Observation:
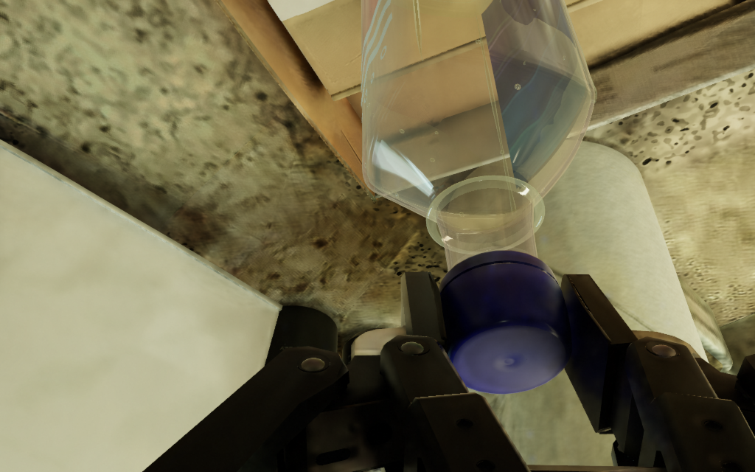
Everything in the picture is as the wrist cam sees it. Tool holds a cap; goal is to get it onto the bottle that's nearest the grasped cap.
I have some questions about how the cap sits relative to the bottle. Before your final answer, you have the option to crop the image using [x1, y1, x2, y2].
[360, 200, 590, 430]
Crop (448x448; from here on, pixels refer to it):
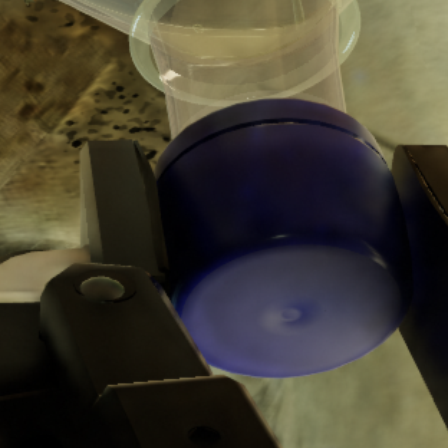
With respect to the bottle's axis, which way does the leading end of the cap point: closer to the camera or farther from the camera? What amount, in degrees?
8 deg farther
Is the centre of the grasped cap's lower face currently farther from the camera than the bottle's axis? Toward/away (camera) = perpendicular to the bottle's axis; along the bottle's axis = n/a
Yes
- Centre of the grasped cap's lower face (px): [265, 177]
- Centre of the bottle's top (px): [261, 144]
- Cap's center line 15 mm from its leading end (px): [282, 269]
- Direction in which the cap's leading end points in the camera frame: [0.00, -0.68, 0.73]
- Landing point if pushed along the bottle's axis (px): [260, 147]
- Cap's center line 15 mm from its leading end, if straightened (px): [281, 279]
